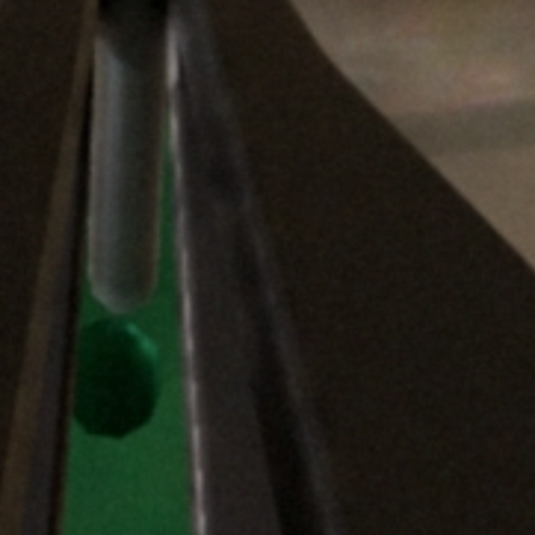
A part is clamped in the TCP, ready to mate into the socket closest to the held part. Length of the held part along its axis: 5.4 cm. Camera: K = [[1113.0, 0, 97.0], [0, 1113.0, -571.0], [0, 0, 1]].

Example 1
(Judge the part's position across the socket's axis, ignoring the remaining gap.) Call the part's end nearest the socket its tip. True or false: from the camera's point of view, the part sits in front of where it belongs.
False

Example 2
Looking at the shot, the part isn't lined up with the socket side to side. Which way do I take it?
Left
